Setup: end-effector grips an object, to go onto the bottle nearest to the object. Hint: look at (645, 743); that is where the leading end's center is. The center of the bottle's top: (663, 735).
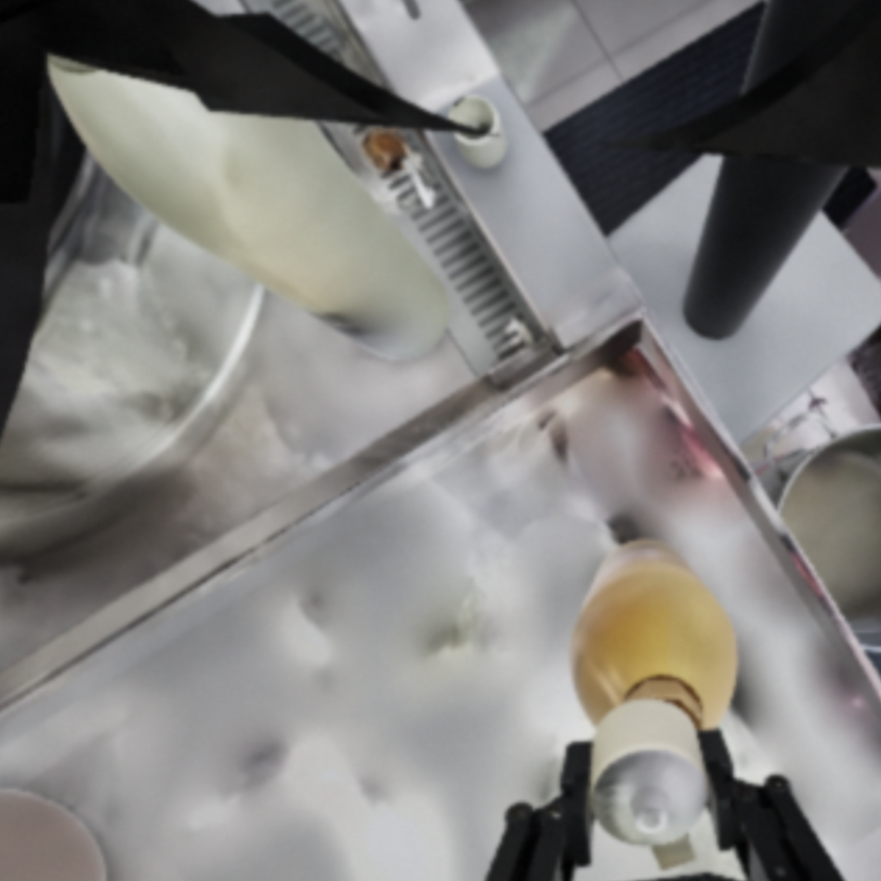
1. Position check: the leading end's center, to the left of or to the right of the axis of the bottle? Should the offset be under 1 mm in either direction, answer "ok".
left

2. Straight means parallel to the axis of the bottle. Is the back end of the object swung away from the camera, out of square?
Yes
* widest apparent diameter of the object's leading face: 106 px
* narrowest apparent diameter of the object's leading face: 91 px
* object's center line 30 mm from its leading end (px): (650, 817)
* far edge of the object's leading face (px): (651, 788)
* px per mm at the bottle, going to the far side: 2.8
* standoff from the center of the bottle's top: 4.5 mm
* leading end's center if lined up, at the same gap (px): (664, 741)
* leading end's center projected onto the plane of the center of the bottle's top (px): (644, 736)
